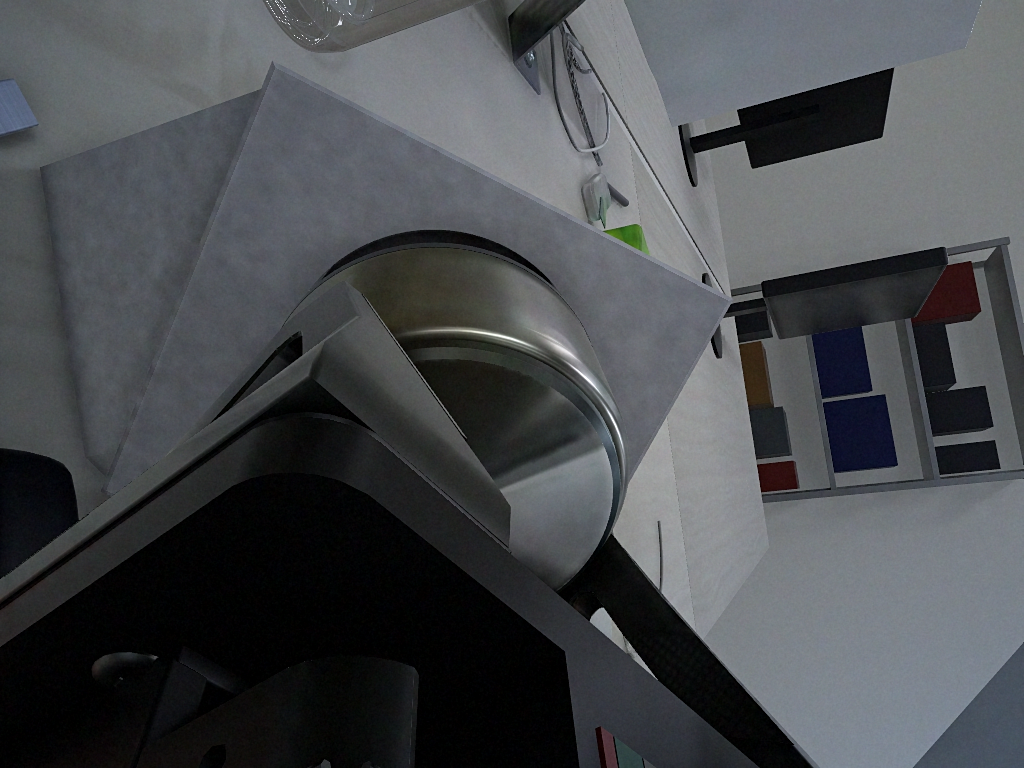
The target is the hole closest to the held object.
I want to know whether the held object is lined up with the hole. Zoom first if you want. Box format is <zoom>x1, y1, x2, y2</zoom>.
<zoom>30, 100, 610, 680</zoom>
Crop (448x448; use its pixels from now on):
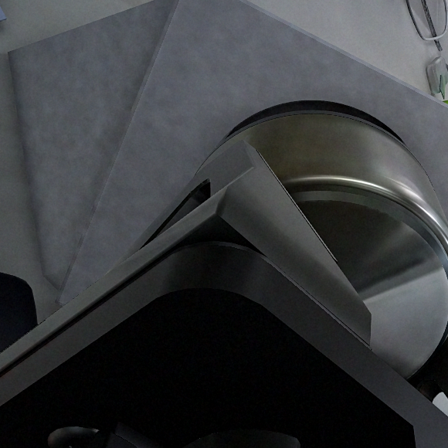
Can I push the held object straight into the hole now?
Not yet. Swing the held object's back end 3° left and 15° closer to the camera, pivoting on its leading end. Shift the held object 1.2 mm farther from the camera. Then push it straight in.
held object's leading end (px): x=313, y=229
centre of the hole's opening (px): x=313, y=220
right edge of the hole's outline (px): x=430, y=226
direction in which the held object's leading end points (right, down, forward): [-0.12, -0.51, 0.85]
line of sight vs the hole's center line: 16°
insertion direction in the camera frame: [-0.08, -0.28, 0.96]
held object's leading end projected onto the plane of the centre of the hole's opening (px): x=313, y=216
